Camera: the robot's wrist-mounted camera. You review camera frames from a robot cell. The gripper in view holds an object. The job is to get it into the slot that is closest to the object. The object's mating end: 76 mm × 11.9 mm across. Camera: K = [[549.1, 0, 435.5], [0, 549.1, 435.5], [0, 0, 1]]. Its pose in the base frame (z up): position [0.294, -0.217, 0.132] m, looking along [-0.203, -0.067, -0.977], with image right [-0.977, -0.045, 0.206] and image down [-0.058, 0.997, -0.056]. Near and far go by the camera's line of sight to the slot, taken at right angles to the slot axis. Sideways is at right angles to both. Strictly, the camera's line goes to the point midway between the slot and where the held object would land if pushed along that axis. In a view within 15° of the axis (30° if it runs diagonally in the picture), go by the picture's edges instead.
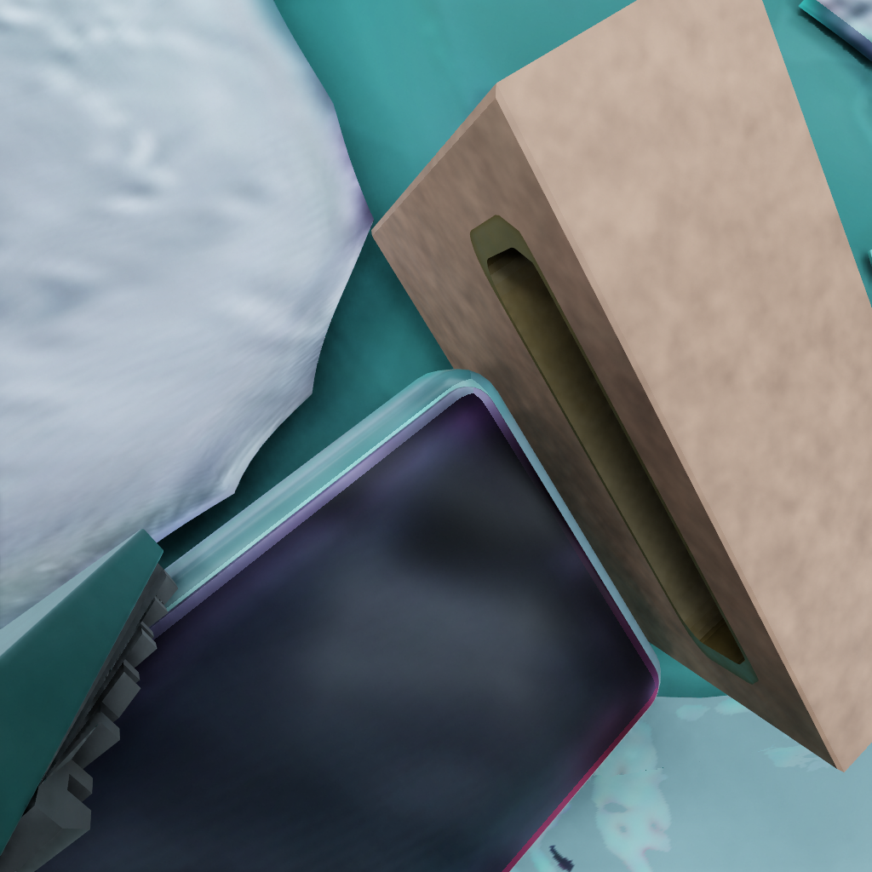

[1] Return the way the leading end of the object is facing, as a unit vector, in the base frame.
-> [-0.75, -0.65, -0.10]

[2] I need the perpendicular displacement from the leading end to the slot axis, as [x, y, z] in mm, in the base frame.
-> [4.1, -5.1, 14.9]

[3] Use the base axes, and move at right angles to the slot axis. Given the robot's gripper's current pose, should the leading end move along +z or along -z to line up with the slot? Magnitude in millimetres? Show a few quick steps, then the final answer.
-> Move down in the image ≈ -1.0 mm, along [-0.59, 0.73, 0.35]
Move farther from the camera ≈ -16.2 mm, along [-0.22, 0.27, -0.94]
z: -1.0 × 0.35 + -16.2 × -0.94 = 14.9 mm
=> +z, 14.9 mm

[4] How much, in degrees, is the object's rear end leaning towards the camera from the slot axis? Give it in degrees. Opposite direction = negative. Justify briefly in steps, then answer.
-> If it were straight, the object would be seen about 74° from end-on
It's seen about 69° from end-on
Its rear end leans 74 - 69 = 5° closer to the camera, so its leading end points farther from the camera
=> 5

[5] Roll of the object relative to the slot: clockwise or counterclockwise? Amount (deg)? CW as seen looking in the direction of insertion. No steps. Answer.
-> Clockwise, 1 deg

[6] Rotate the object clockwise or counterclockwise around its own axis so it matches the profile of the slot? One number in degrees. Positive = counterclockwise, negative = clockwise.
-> 1

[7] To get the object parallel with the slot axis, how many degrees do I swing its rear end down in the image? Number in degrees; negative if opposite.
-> -4

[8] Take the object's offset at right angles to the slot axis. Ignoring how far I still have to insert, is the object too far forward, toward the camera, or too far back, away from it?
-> It's too far back.

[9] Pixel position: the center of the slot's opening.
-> [623, 478]

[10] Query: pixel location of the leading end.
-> [571, 529]

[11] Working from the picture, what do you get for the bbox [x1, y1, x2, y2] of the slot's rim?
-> [480, 242, 752, 673]

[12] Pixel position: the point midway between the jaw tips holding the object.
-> [283, 819]

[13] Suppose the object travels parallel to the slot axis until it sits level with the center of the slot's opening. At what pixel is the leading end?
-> [599, 505]

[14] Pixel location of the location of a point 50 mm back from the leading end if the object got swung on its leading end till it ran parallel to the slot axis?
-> [340, 720]
